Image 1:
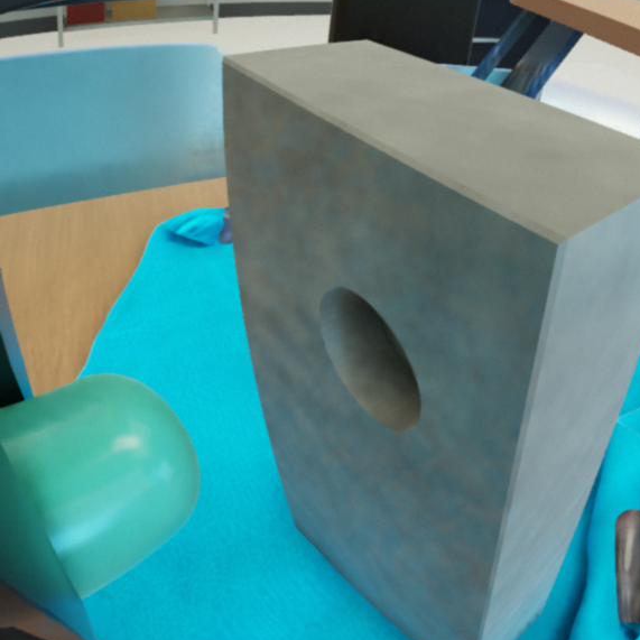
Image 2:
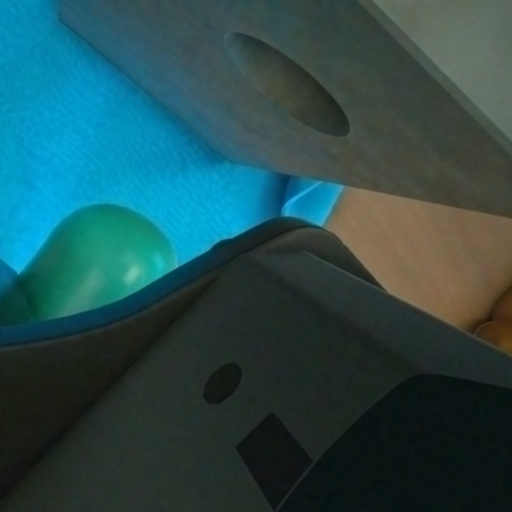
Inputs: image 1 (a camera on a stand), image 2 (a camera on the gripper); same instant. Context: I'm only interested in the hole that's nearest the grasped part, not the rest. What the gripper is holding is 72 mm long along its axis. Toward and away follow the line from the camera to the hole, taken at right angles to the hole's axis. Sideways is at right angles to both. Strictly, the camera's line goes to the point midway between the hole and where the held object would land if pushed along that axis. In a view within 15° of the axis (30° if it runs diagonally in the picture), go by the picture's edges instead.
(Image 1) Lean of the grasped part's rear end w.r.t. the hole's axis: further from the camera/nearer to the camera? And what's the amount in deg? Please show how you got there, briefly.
If it were straight, the grasped part would be seen about 83° from end-on
It's seen about 88° from end-on
Its rear end leans 88 - 83 = 5° further from the camera, so its leading end points nearer to the camera
Answer: 5° further

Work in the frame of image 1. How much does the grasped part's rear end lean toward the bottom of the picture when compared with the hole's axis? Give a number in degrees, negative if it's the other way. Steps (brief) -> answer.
Leading end at (191, 441)
20 mm back along its center line: (55, 483)
If it were straight, that would be at (63, 505)
The difference has a component of 23.4 px toward the top of the picture
At about 8.58 px/mm, that's 23.4 / 8.58 = 2.7 mm
Its rear end leans asin(2.7 / 20) = 8° that way, so its leading end points toward the bottom of the picture
Answer: -8

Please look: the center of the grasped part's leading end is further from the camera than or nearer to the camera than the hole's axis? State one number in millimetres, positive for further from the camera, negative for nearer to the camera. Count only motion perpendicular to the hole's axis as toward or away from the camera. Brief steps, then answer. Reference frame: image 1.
Image 1: leading end at (191, 441), hole at (365, 361)
Image 2: leading end at (158, 227), hole at (285, 87)
Let g be the gap along the axis, d the offset away from image 1's camera, and s the offset downward in image 1
s ≈ -1.5 mm
In image 1 it looks 26.2 mm out along the axis: 0.9 g + 0.44 d = 26.2
In image 2 it looks -2.4 mm across the axis (right is positive): -0.81 d + 0.58 s = -2.4
Solving: g = 28.2 mm, d = 1.9 mm
Answer: +1.9

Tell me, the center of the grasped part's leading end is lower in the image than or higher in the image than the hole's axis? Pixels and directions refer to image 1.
Higher
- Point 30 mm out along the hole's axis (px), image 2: (163, 244)
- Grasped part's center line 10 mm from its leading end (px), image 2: (113, 270)
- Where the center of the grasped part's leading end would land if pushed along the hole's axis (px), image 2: (273, 77)
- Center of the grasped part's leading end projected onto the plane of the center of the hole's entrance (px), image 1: (356, 355)
